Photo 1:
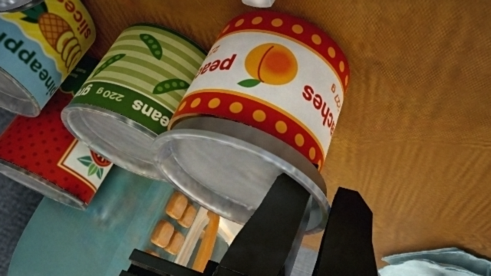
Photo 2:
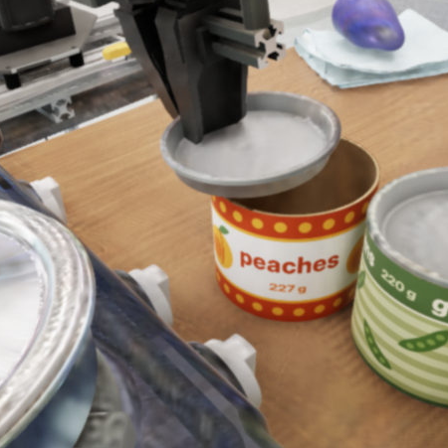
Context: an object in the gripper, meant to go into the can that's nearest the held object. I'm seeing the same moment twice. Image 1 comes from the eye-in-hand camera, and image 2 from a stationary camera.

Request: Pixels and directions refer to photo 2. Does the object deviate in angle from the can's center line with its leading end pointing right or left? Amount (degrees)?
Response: right, 3°
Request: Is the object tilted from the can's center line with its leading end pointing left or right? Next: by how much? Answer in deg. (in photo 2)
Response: right, 3°
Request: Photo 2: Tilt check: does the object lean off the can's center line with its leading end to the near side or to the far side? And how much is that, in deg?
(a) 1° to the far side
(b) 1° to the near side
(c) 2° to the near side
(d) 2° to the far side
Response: d
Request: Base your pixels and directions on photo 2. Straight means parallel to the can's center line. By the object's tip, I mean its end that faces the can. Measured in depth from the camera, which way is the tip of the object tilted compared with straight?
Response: Away from the camera
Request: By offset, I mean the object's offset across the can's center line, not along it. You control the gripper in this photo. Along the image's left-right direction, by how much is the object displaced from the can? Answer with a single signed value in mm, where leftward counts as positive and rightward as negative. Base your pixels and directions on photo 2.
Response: +17 mm
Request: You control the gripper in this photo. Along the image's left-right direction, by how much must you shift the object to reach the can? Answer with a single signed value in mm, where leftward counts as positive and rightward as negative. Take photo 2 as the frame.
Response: -17 mm
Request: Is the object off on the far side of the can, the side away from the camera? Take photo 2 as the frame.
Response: No
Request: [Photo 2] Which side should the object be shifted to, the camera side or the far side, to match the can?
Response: The far side, 3 mm.
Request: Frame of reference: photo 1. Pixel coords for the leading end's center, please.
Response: (245, 170)
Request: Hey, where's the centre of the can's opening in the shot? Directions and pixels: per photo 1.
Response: (239, 161)
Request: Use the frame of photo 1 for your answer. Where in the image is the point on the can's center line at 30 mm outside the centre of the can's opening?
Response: (210, 228)
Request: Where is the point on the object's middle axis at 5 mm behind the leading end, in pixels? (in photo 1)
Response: (240, 182)
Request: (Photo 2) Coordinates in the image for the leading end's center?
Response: (249, 152)
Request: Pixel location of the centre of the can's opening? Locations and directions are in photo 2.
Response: (292, 168)
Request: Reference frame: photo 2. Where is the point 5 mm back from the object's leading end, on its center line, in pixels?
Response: (249, 140)
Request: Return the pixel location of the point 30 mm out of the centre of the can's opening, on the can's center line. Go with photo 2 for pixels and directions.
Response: (296, 95)
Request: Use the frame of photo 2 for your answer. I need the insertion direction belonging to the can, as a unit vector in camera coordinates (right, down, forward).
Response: [0.09, 0.75, 0.65]
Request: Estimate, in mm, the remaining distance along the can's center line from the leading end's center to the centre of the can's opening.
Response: 9 mm
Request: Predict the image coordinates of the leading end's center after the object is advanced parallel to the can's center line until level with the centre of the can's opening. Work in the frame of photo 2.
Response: (250, 173)
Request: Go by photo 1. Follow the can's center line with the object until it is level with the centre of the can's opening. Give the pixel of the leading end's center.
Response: (254, 149)
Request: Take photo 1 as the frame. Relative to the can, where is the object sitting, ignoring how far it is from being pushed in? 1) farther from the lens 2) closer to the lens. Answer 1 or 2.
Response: 2
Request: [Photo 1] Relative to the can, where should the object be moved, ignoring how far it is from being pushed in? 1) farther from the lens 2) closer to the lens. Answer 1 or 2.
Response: 1
